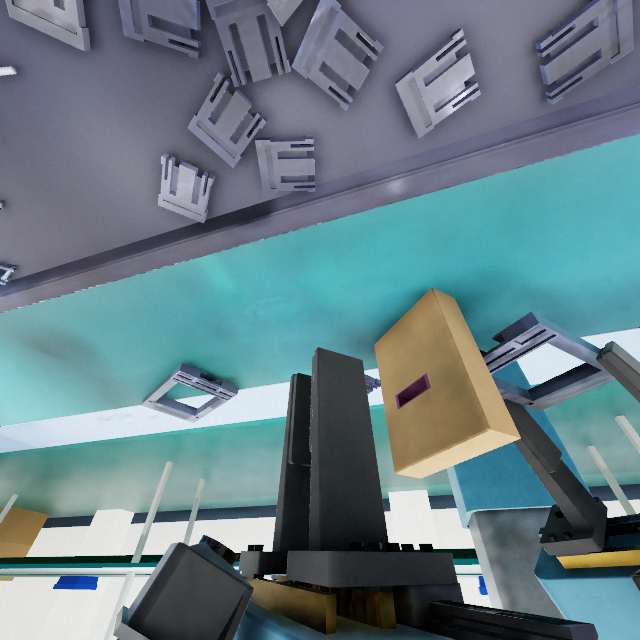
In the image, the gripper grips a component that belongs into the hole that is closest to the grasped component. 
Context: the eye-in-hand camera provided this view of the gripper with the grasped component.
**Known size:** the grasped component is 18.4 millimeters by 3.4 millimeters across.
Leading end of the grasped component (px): (369, 390)
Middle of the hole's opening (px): (411, 391)
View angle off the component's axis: 62°
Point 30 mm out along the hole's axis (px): (365, 377)
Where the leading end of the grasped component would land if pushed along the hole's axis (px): (411, 402)

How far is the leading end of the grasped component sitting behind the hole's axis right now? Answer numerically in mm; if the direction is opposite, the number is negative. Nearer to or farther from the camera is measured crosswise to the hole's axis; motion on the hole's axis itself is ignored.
-2.1

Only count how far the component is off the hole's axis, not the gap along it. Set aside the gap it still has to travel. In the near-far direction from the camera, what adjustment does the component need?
Move it farther from the camera.

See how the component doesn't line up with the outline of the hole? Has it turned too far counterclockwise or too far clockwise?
clockwise

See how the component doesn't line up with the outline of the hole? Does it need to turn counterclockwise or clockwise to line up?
counterclockwise
